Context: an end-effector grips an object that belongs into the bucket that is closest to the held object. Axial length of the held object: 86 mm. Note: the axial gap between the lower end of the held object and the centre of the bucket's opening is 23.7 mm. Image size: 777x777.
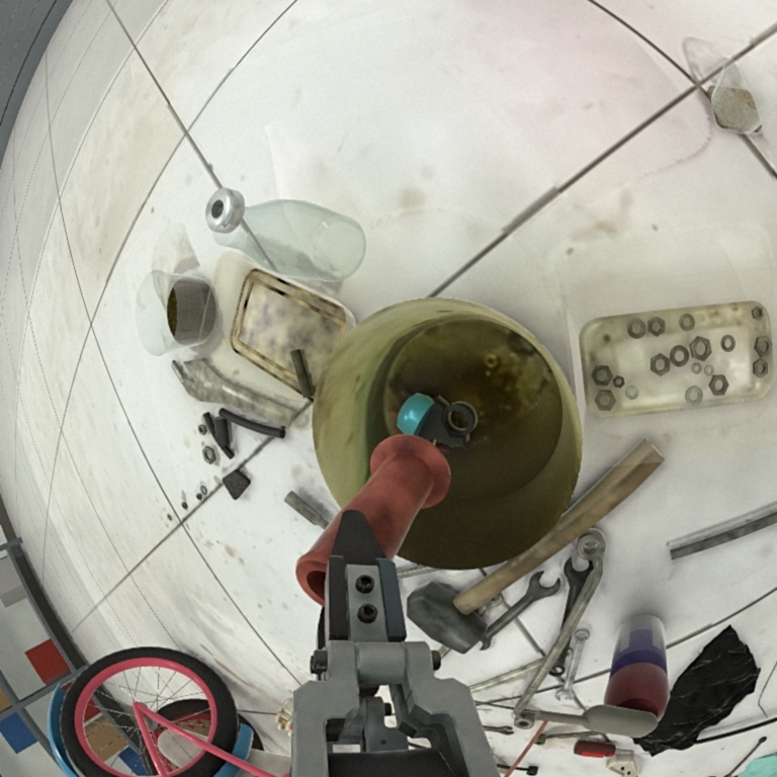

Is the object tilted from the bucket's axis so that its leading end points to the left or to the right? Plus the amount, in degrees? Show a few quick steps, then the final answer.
Leading end at [410, 471]
30 mm back along its center line: [388, 503]
If it were straight, that would be at [385, 494]
The difference has a component of 2.9 px to the right
At about 2.05 px/mm, that's 2.9 / 2.05 = 1.4 mm
Its tail end leans asin(1.4 / 30) = 3° that way, so its leading end points to the left
Final answer: left, 3 degrees
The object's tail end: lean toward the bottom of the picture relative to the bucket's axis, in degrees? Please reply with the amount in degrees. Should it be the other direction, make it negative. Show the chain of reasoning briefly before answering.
Leading end at [410, 471]
30 mm back along its center line: [388, 503]
If it were straight, that would be at [385, 494]
The difference has a component of 8.6 px toward the bottom of the picture
At about 1.96 px/mm, that's 8.6 / 1.96 = 4.4 mm
Its tail end leans asin(4.4 / 30) = 8° that way, so its leading end points toward the top of the picture
Final answer: 8
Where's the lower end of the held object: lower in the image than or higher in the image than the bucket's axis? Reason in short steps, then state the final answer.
Leading end at [410, 471], bucket at [432, 447]
Gap along the axis ≈ 23.7 mm
Pushed straight in, it lands at [426, 456]
Its miss has a component of 10.0 px toward the bottom of the picture
Scale that way ≈ 1.67 px/mm
Offset = 10.0 / 1.67 = 6.0 mm
Final answer: lower
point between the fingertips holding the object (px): [347, 535]
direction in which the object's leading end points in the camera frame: [0.38, -0.32, 0.87]
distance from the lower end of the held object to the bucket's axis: 6.8 mm
